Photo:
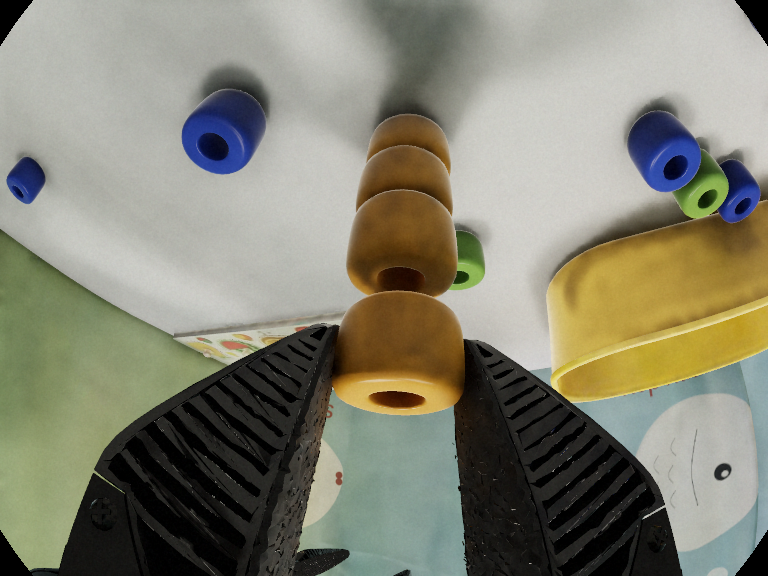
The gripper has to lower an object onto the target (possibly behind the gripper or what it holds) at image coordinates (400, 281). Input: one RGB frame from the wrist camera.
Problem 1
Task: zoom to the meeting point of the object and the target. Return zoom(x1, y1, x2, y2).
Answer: zoom(300, 230, 520, 450)
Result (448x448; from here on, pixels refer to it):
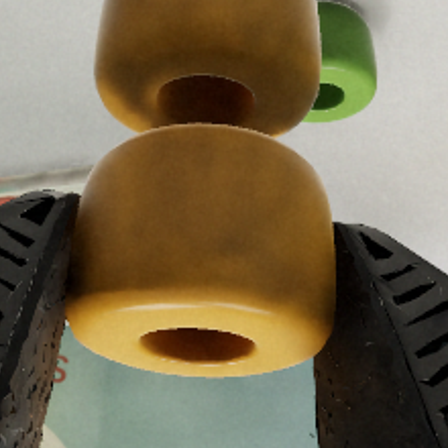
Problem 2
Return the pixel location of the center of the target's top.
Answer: (205, 104)
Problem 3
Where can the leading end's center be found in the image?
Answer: (206, 187)
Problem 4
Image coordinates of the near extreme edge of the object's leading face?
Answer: (210, 115)
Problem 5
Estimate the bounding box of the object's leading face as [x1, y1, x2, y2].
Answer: [91, 116, 322, 240]
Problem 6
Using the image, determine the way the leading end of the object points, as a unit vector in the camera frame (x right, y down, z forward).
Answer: [0.08, -0.79, 0.61]
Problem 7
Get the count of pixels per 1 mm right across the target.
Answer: 8.4
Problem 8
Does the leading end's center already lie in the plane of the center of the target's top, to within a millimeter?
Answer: no
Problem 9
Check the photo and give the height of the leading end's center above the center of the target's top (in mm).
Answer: 10 mm
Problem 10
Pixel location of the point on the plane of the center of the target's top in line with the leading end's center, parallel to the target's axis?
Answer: (210, 114)
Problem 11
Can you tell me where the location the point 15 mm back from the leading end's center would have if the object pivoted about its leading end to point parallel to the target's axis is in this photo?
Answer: (199, 315)
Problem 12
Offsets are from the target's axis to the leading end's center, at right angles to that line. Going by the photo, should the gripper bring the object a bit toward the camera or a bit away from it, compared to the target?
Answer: A bit toward the camera, 2 mm.
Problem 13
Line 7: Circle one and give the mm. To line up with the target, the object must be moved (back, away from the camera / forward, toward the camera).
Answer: Forward, toward the camera, 2 mm
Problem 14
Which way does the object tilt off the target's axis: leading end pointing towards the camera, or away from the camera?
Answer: away
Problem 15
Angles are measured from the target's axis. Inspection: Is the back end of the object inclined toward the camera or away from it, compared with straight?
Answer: The back end is inclined 8° toward the camera.
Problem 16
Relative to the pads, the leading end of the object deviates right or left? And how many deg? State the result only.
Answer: 0 degrees
